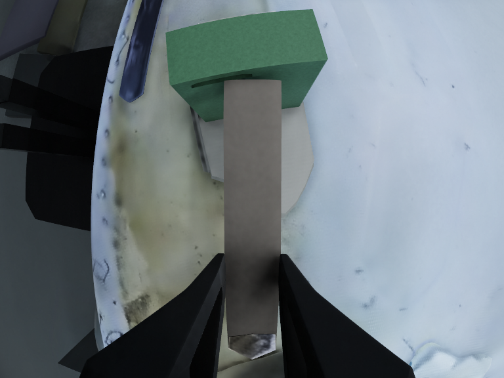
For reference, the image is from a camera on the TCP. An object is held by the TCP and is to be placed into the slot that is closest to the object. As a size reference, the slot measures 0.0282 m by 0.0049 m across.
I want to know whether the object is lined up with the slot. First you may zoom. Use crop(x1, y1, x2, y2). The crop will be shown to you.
crop(120, 30, 410, 320)
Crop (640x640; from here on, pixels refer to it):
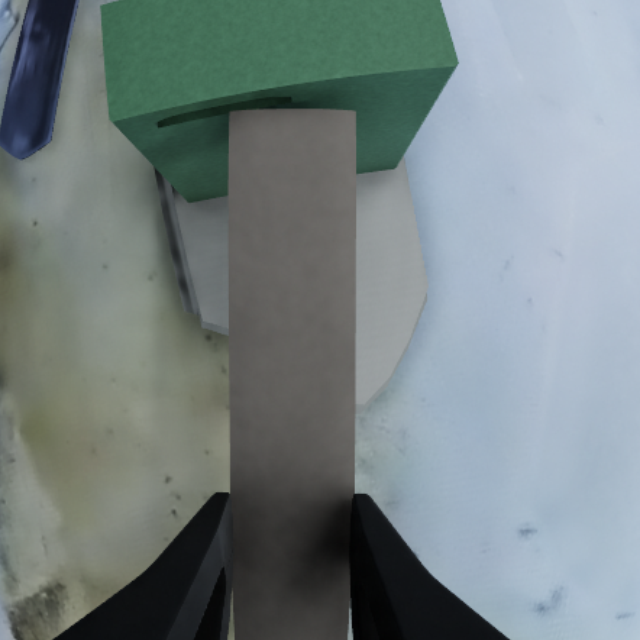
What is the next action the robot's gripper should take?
Tilt the object's back end 10° right, pivoting on its leading end. Move the object 13.8 mm left. Then slide it straight in.
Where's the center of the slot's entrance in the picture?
(222, 110)
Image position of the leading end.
(292, 110)
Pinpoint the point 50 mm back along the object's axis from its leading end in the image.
(292, 361)
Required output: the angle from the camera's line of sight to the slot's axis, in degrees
67°
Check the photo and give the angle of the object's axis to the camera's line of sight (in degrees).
69°
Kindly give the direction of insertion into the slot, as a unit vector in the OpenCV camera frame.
[-0.17, -0.99, -0.04]
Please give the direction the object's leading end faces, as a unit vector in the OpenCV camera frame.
[0.00, -1.00, -0.06]
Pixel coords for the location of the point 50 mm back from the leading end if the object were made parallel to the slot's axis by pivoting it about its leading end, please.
(336, 358)
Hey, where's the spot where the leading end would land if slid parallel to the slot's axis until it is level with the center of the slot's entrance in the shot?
(290, 97)
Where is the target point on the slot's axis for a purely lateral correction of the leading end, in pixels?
(224, 122)
